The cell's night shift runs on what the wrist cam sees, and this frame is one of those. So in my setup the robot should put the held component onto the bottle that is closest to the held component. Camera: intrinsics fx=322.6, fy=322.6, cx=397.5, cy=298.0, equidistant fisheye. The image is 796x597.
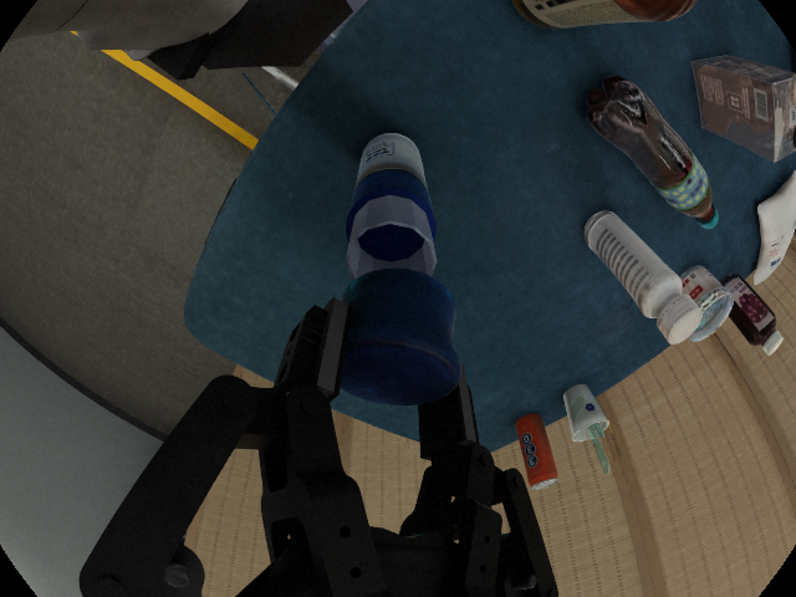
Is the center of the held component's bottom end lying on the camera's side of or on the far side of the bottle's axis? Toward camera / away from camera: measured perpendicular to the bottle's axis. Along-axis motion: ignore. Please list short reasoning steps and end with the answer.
Leading end at (398, 310), bottle at (391, 262)
Gap along the axis ≈ 17.9 mm
Pushed straight on, it lands at (398, 283)
Its miss has a component of 21.3 px away from the camera
Scale that way ≈ 1.85 px/mm
Offset = 21.3 / 1.85 = 11.5 mm
Answer: Far side
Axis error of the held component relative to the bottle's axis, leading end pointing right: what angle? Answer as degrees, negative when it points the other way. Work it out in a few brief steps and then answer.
Leading end at (398, 310)
30 mm back along its center line: (391, 374)
If it were straight, that would be at (400, 368)
The difference has a component of 9.1 px left
At about 2.88 px/mm, that's 9.1 / 2.88 = 3.2 mm
Its rear end leans asin(3.2 / 30) = 6° that way, so its leading end points right
Answer: 6
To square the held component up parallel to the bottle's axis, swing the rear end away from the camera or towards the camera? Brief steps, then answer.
If it were straight, the held component would be seen about 42° from end-on
It's seen about 50° from end-on
Its rear end leans 50 - 42 = 8° away from the camera, so its leading end points towards the camera
Answer: Towards
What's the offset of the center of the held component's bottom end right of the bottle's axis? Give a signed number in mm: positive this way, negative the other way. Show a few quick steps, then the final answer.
Leading end at (398, 310), bottle at (391, 262)
Gap along the axis ≈ 17.9 mm
Pushed straight on, it lands at (398, 283)
Its miss has a component of 6.6 px right
Scale that way ≈ 2.27 px/mm
Offset = 6.6 / 2.27 = 2.9 mm
Answer: 2.9
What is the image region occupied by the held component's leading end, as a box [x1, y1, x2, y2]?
[342, 267, 456, 342]
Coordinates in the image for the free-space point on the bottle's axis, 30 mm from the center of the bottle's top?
(391, 308)
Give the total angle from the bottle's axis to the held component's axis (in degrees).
10°
